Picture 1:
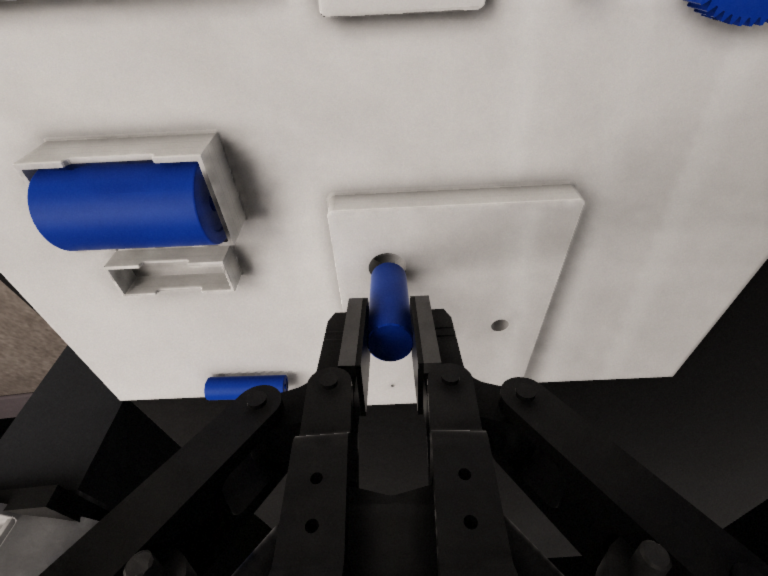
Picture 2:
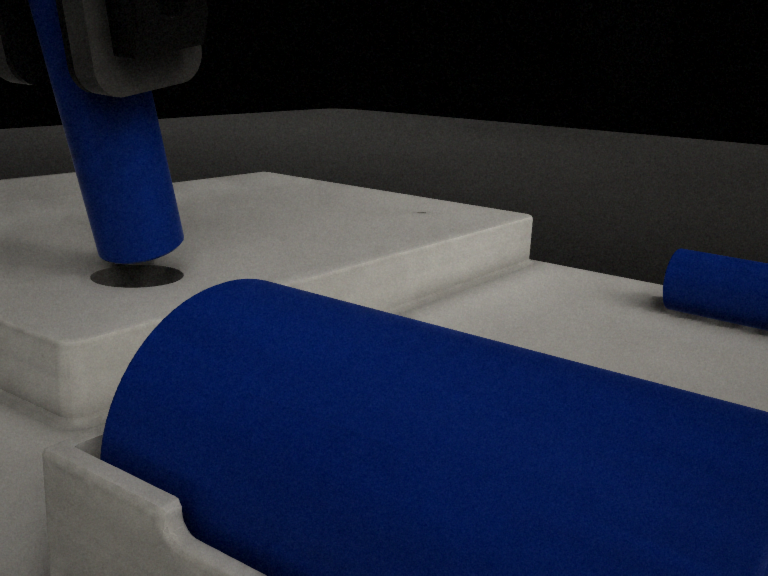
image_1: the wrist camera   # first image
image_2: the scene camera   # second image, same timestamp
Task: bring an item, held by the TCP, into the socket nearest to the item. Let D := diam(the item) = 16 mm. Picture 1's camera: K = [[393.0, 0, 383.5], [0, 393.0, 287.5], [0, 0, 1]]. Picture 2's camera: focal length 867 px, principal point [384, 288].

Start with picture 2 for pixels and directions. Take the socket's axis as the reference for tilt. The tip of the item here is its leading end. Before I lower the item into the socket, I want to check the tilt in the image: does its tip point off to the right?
Yes

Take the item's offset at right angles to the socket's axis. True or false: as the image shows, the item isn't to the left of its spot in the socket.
True

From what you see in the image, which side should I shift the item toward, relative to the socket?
The left

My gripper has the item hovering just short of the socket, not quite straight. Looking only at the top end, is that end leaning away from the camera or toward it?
Toward the camera.

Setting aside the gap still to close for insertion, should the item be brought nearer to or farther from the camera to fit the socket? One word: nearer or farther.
nearer

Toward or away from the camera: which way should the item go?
Toward the camera

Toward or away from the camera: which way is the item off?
Away from the camera
